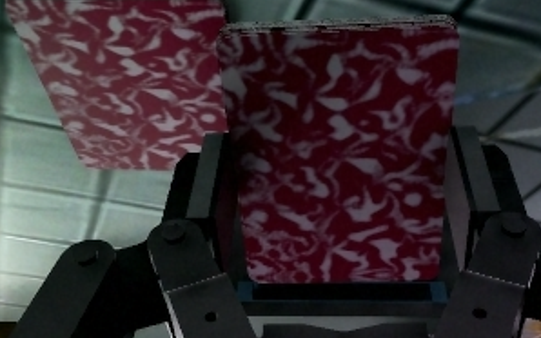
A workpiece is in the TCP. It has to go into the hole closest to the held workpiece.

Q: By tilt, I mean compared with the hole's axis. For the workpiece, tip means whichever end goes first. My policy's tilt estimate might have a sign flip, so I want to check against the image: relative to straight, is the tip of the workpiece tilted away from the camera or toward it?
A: The tip is tilted toward the camera.
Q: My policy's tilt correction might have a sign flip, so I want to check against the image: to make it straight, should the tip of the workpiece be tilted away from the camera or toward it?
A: The tip should be tilted away from the camera.
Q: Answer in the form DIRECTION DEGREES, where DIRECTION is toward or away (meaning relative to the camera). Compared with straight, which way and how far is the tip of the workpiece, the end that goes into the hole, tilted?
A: toward 20
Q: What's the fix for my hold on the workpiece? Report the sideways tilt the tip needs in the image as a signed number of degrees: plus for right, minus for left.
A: -3°
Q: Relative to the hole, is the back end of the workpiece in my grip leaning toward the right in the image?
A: No
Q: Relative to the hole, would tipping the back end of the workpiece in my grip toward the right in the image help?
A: Yes
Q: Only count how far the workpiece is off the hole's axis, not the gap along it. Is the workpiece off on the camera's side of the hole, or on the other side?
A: the camera's side
